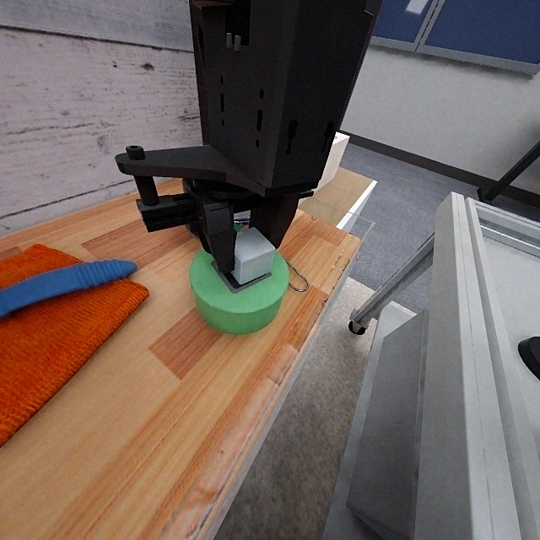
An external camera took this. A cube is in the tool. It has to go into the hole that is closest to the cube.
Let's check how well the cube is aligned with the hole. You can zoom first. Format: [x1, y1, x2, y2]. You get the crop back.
[190, 210, 300, 320]
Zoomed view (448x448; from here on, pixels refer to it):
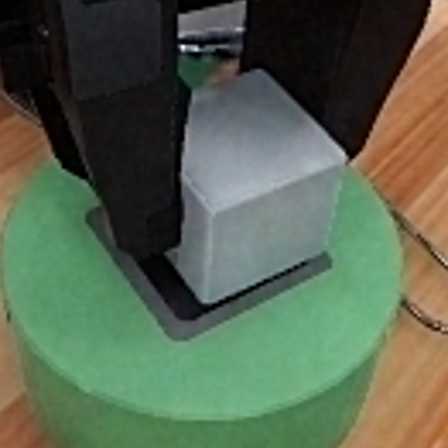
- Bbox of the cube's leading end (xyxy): [129, 164, 328, 312]

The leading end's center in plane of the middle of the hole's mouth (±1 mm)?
Yes
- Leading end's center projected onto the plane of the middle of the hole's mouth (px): (228, 236)

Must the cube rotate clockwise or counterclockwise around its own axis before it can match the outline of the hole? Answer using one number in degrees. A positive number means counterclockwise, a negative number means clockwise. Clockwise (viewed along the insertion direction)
1

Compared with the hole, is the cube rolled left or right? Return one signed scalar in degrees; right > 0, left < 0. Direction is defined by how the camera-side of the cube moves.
-1

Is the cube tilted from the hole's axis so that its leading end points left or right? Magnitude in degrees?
1° left
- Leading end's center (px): (229, 232)
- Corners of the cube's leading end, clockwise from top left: (129, 209), (250, 164), (328, 254), (203, 312)
